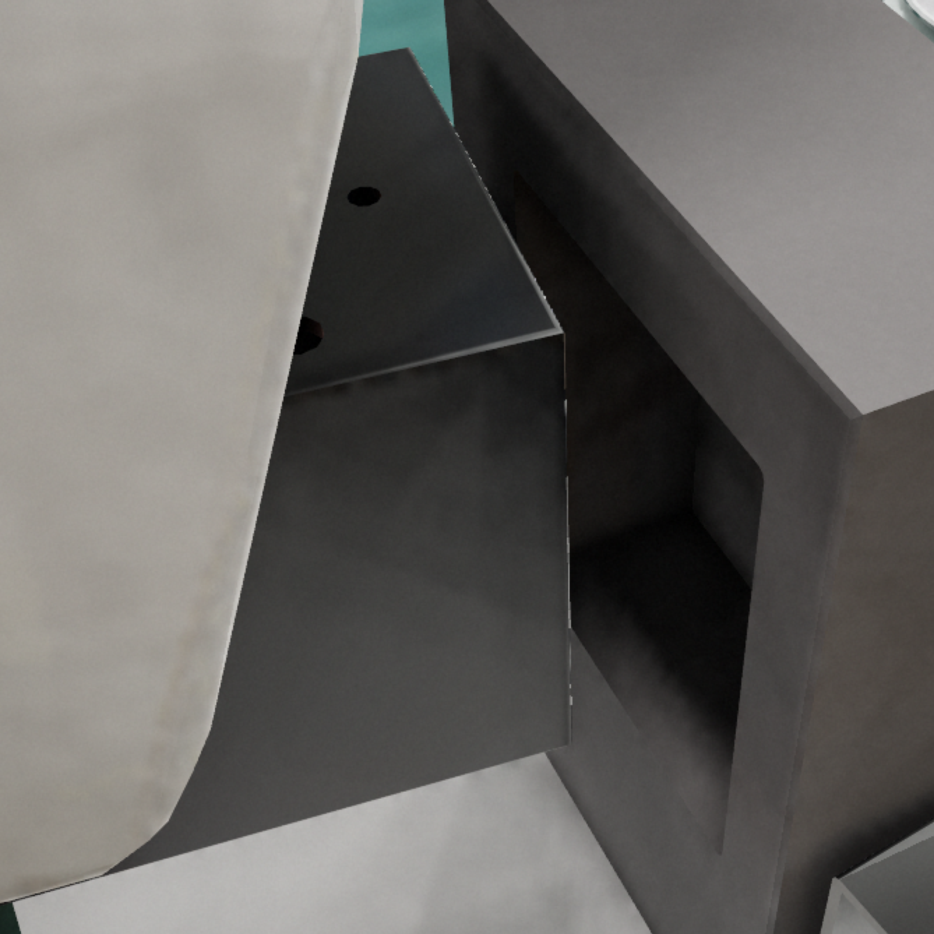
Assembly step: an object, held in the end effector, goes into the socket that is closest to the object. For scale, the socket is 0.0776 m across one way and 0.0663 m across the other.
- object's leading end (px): (497, 412)
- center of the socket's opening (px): (622, 531)
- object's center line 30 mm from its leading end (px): (281, 463)
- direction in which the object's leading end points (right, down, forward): [0.94, -0.26, 0.20]
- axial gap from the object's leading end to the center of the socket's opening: 11.9 mm
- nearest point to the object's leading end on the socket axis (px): (546, 558)
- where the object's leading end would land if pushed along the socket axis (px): (575, 387)
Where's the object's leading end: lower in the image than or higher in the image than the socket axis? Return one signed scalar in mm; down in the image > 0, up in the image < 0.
-21.0
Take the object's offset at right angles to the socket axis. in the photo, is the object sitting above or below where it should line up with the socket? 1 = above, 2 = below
1
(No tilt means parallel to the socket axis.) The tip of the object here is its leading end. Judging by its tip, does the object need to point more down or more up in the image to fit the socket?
up
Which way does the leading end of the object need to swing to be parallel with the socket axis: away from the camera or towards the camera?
away
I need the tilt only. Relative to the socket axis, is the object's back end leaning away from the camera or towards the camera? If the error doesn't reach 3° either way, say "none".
away
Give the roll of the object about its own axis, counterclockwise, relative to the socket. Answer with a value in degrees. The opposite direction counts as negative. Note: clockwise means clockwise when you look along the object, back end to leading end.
0
